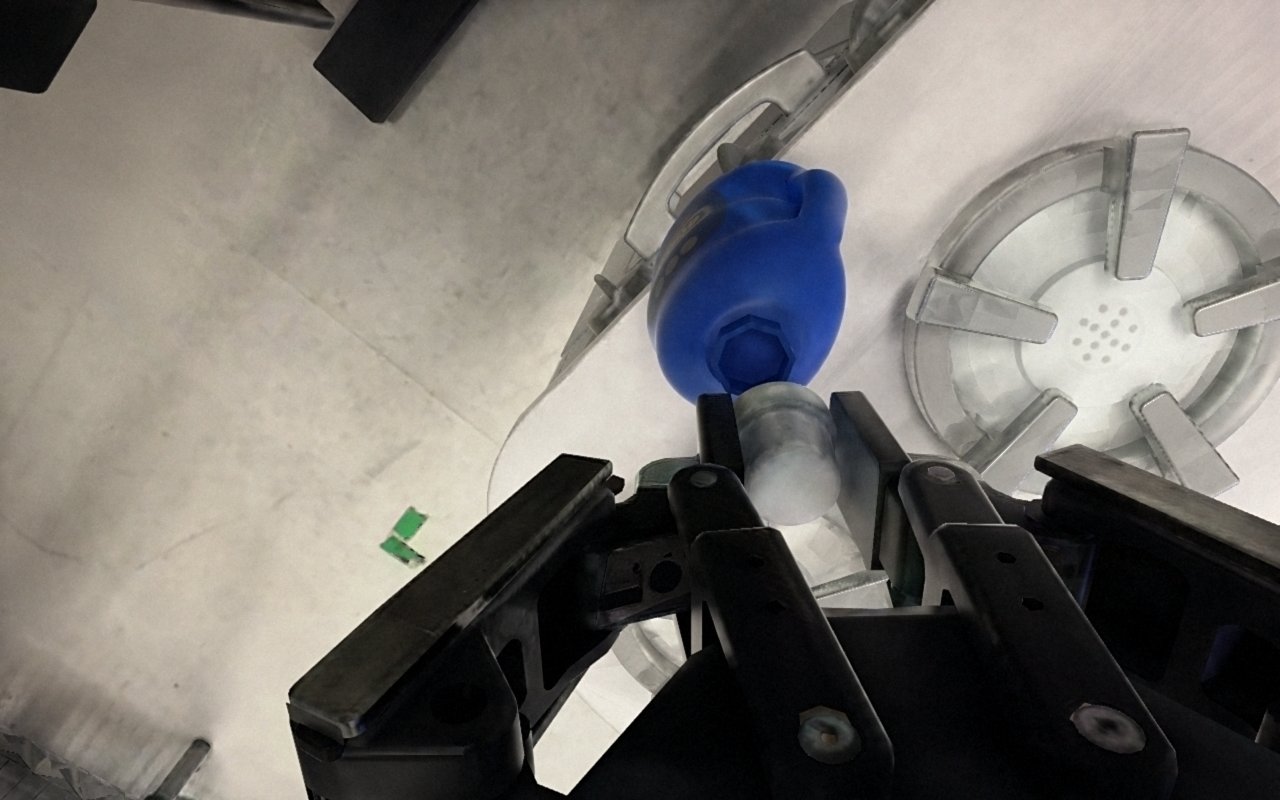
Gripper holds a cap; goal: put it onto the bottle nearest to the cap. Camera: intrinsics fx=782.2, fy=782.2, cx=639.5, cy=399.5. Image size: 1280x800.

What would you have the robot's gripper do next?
Swing the cap's rear end 3° to the left and 6° toward the viewer, pivoting on its leading end. Move the cap 2.1 mm to the left and 11.3 mm toward the viewer. Then push it straight on.
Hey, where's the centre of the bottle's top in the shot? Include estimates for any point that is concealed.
[753, 362]
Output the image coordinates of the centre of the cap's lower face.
[775, 429]
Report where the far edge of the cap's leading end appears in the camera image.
[784, 474]
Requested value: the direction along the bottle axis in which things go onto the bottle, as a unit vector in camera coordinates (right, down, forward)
[0.07, -0.39, 0.92]
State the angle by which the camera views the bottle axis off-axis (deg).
20°
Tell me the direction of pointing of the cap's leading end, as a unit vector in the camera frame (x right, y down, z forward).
[0.00, -0.47, 0.88]
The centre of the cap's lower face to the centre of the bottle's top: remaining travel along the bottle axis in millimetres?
14.4 mm
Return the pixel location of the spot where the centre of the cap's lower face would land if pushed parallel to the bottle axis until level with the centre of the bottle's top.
[770, 404]
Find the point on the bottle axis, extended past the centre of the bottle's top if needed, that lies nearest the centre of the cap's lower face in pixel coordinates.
[757, 385]
